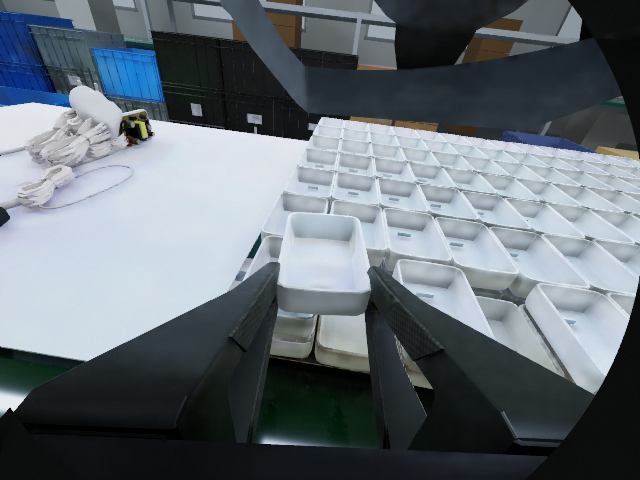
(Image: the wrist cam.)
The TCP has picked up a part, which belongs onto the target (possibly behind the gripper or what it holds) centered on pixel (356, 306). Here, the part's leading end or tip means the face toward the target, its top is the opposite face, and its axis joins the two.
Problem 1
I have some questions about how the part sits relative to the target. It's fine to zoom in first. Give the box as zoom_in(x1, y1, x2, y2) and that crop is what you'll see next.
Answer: zoom_in(180, 150, 510, 480)
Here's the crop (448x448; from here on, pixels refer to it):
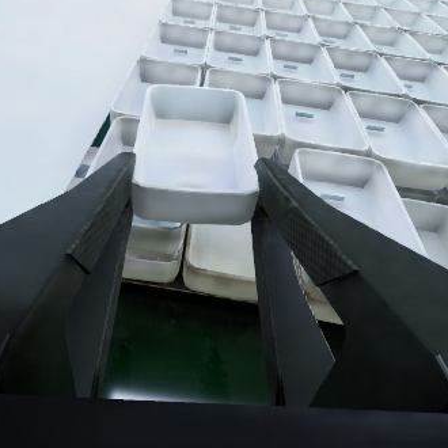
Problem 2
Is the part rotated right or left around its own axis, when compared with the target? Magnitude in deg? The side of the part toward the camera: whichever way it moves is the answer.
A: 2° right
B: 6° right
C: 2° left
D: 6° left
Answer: B
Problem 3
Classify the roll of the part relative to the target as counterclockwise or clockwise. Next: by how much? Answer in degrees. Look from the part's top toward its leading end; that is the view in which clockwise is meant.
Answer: counterclockwise, 6°
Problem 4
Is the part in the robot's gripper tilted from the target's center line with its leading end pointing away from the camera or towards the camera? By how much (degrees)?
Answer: towards, 1°
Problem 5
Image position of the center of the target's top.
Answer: [239, 211]
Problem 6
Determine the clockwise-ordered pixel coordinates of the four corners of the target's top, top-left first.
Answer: [198, 157], [281, 169], [296, 288], [181, 269]
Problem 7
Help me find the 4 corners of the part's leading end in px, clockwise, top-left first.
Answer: [152, 121], [231, 127], [246, 230], [135, 223]
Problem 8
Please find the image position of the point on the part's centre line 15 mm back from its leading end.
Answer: [195, 134]
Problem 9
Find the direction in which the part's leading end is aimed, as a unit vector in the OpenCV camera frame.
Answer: [-0.08, 0.82, 0.57]
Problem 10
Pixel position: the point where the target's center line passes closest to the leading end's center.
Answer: [249, 171]
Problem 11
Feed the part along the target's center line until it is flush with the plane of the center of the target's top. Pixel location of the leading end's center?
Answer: [186, 208]
